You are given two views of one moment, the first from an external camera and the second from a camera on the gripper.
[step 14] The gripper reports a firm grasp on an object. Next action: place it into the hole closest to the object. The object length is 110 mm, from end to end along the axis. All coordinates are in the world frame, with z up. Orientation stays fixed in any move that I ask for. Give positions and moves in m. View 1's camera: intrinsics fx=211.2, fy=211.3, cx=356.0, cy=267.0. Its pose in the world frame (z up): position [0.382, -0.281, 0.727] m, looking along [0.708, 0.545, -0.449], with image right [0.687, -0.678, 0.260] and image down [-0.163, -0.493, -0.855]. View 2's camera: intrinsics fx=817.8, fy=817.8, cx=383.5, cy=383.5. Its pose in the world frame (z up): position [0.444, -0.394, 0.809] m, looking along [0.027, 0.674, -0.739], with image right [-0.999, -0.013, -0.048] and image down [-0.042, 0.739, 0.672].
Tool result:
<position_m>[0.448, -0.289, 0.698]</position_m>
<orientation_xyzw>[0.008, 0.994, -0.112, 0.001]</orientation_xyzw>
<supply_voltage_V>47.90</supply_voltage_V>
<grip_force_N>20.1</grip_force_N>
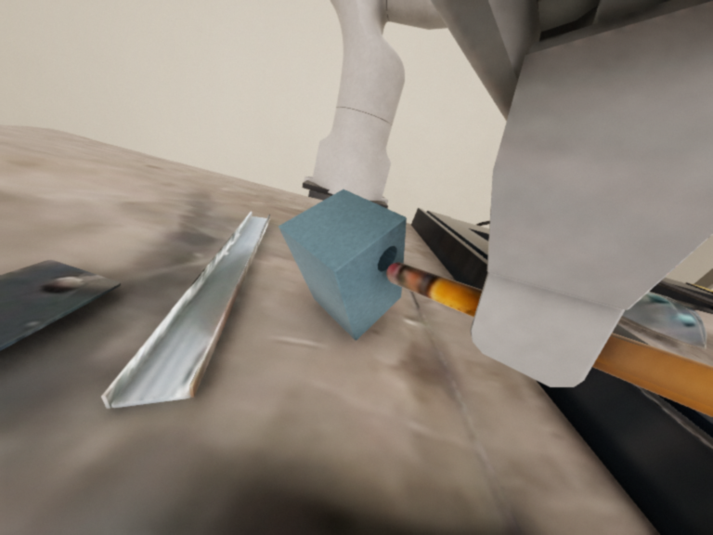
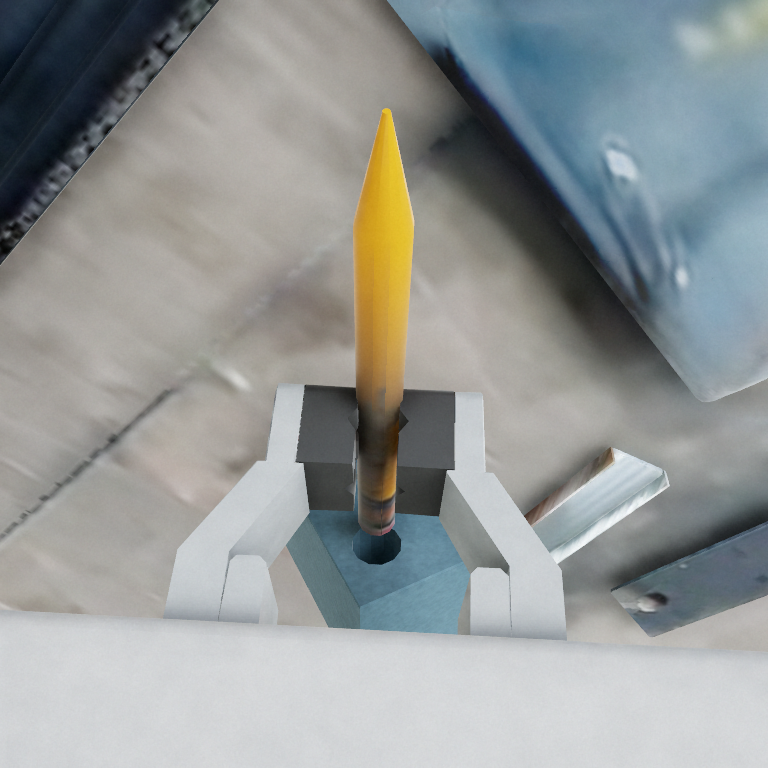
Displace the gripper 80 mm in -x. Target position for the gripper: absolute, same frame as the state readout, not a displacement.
[0.368, -0.289, 0.698]
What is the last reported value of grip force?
20.1 N
